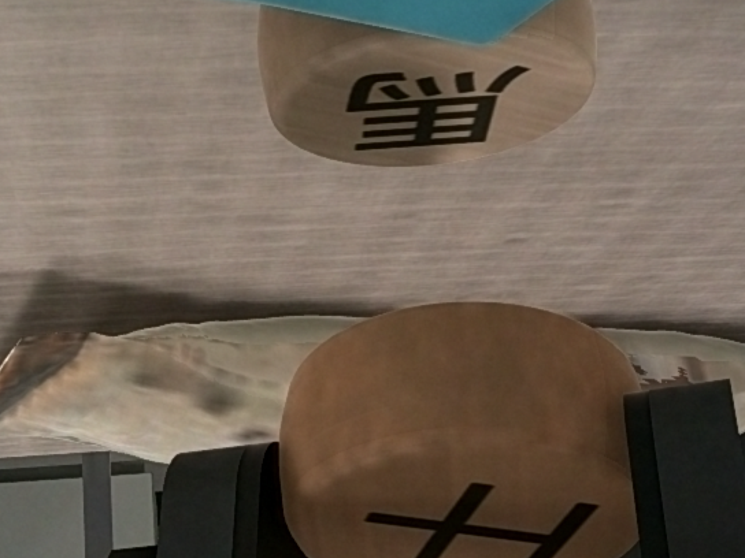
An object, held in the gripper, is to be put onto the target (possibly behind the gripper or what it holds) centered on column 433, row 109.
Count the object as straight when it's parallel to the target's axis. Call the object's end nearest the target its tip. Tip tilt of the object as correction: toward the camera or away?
As correction, the tip should be tilted 17° toward the camera.

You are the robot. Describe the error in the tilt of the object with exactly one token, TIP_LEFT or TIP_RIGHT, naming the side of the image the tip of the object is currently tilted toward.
TIP_RIGHT
